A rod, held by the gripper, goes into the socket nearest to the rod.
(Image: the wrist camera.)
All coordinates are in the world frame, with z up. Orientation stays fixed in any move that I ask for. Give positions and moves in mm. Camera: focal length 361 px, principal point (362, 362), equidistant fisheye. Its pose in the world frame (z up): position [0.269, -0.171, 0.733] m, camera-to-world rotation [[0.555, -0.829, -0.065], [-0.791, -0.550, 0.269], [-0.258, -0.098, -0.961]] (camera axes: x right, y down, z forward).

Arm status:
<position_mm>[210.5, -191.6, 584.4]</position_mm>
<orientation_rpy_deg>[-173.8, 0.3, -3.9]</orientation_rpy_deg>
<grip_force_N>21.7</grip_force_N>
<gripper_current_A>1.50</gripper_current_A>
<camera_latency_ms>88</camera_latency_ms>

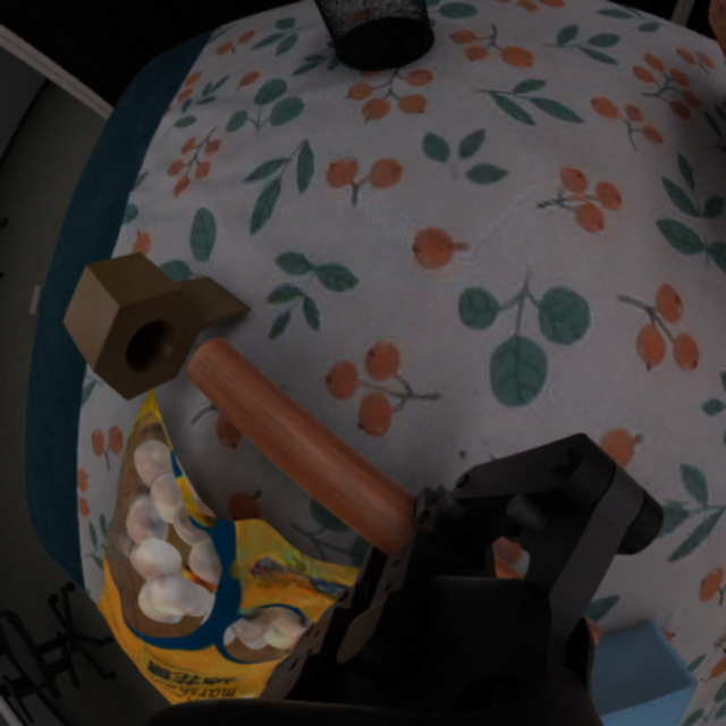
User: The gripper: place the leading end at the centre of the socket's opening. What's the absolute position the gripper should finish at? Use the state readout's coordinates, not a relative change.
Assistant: [196.6, -161.3, 592.2]
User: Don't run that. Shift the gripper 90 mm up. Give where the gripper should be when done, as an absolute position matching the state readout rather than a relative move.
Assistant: [210.5, -191.6, 674.4]
